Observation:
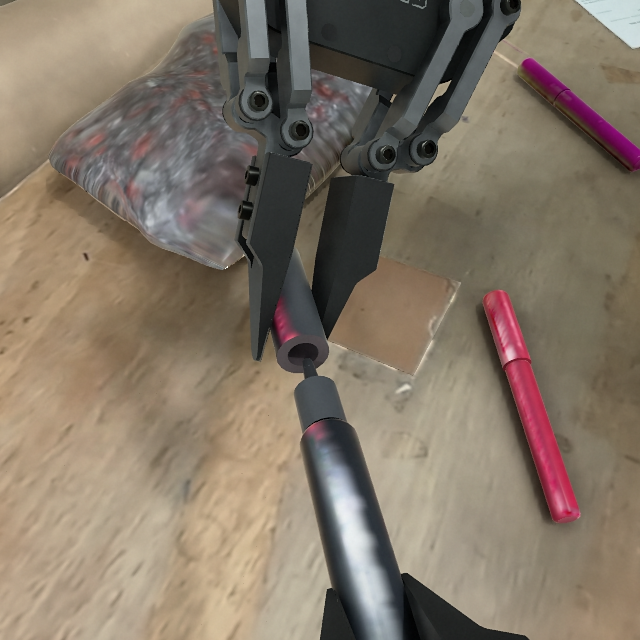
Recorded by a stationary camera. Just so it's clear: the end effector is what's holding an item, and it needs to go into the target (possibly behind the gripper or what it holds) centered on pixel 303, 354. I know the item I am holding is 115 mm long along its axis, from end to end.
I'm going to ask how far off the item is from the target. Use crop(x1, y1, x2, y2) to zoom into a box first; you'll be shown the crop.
crop(240, 320, 360, 440)
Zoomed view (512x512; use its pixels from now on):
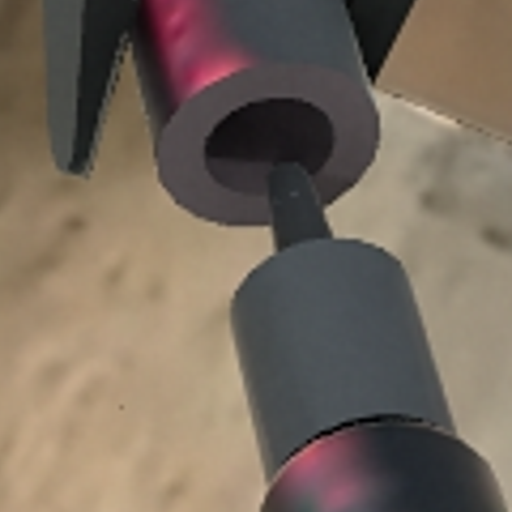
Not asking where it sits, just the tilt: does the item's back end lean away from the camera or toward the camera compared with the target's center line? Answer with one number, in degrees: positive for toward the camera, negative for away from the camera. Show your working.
If it were straight, the item would be seen about 46° from end-on
It's seen about 43° from end-on
Its back end leans 46 - 43 = 3° toward the camera, so its leading end points away from the camera
Answer: 3
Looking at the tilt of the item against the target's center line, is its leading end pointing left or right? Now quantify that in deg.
0 deg
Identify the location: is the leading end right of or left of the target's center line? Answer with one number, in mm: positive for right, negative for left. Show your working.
Leading end at [285, 176], target at [269, 146]
Gap along the axis ≈ 3.1 mm
Pushed straight in, it lands at [277, 144]
Its miss has a component of 8.0 px right
Scale that way ≈ 14.93 px/mm
Offset = 8.0 / 14.93 = 0.5 mm
Answer: 0.5
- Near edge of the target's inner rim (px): [256, 100]
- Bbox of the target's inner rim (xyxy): [203, 97, 335, 194]
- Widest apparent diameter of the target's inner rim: 136 px
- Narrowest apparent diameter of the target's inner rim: 94 px
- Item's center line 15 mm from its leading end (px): [328, 335]
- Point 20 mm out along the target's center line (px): [329, 371]
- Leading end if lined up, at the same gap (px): [278, 178]
